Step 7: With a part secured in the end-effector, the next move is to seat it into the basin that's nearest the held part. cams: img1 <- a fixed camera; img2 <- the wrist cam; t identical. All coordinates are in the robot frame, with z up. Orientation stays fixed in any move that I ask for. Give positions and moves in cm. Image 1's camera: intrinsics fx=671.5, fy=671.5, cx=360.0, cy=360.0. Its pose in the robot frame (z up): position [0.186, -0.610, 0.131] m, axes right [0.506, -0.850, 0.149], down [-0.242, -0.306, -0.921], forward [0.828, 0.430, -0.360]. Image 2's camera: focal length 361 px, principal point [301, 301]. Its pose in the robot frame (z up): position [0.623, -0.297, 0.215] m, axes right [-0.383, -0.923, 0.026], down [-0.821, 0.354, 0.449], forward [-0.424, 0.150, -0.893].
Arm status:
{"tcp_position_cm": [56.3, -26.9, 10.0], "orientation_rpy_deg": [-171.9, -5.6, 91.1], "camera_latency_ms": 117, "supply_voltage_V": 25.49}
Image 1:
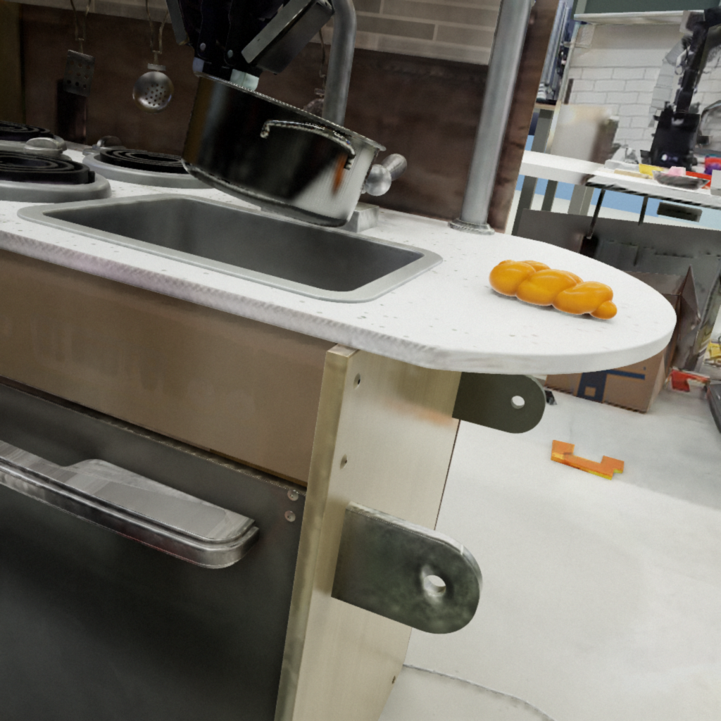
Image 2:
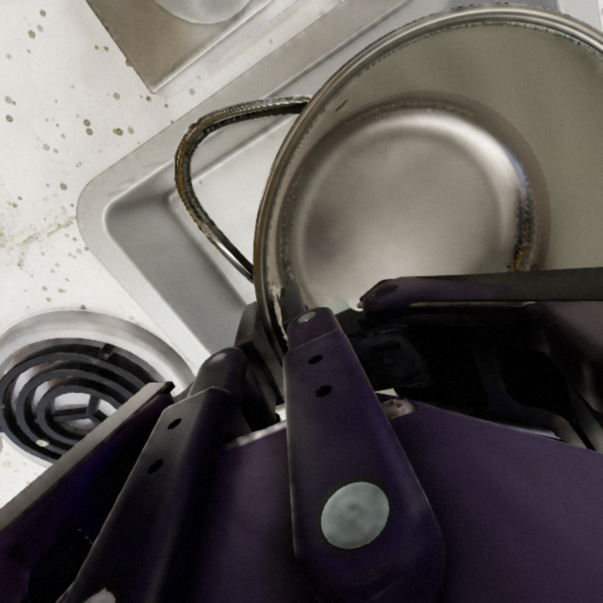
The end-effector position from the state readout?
[56.3, -26.9, 10.0]
